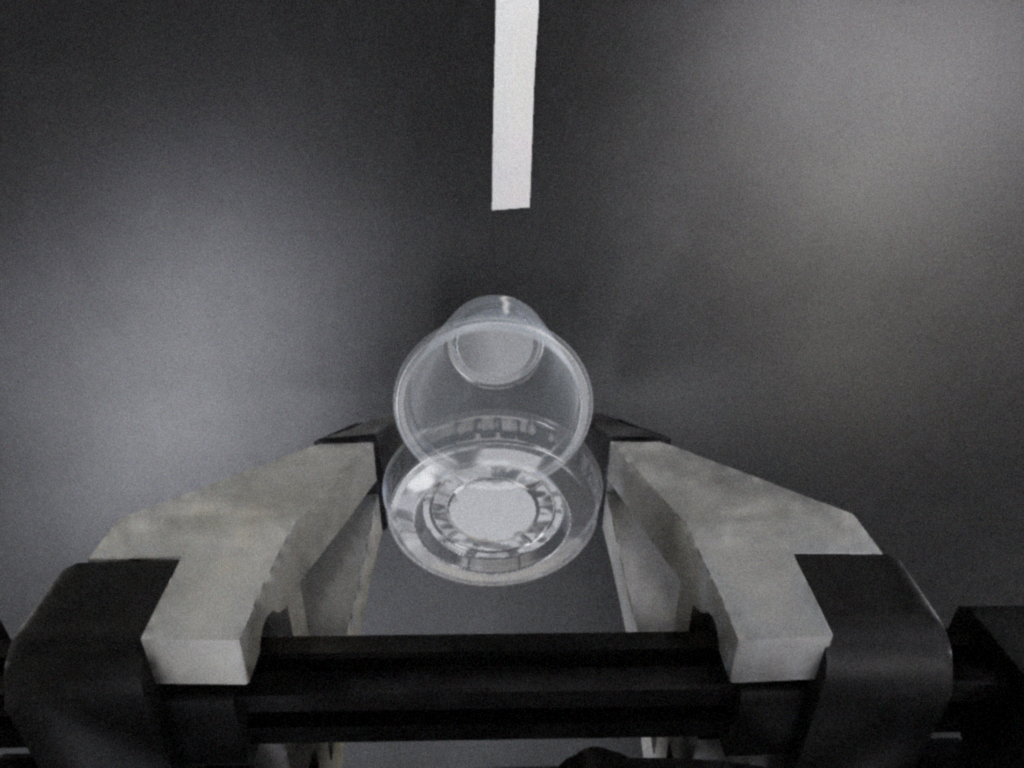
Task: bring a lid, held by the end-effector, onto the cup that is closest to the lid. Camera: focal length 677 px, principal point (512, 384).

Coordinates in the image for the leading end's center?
(493, 495)
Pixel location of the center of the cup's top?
(493, 410)
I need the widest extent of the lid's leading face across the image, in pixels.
220 px
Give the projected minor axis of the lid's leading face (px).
157 px
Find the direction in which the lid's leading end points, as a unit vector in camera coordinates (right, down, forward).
[-0.02, -0.59, 0.81]
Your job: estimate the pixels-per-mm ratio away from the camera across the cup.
4.0
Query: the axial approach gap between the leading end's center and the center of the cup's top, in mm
9.8 mm
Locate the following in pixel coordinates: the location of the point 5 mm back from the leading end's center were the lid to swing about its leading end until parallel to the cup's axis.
(492, 510)
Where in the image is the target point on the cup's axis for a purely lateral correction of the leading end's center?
(492, 435)
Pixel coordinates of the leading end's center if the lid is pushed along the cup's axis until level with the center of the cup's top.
(493, 468)
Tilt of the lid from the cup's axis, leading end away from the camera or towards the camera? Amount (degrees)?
Towards, 8°
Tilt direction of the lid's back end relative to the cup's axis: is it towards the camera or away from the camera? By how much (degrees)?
Away, 8°
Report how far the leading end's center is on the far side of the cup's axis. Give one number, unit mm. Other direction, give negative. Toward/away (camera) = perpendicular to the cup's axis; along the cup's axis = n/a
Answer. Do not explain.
+15.2
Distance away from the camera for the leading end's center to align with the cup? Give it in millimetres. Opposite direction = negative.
-15.2
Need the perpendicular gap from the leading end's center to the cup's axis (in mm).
15.2 mm
